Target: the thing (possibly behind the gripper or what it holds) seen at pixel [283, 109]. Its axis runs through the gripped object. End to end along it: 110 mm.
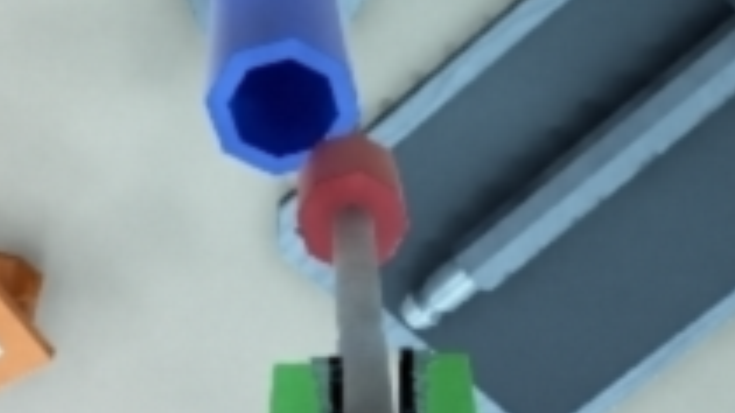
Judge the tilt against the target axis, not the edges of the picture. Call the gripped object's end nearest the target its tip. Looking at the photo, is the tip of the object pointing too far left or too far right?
It's pointing too far right.
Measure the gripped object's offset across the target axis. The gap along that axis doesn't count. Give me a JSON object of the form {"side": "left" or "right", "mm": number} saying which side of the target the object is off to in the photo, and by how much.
{"side": "right", "mm": 11}
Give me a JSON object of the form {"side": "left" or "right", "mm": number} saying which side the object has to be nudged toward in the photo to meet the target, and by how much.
{"side": "left", "mm": 11}
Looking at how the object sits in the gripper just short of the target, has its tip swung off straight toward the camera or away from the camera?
Its tip has swung 8° away from the camera.
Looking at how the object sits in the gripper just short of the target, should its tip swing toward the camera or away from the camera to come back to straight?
Its tip should swing 8° toward the camera.
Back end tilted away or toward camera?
toward
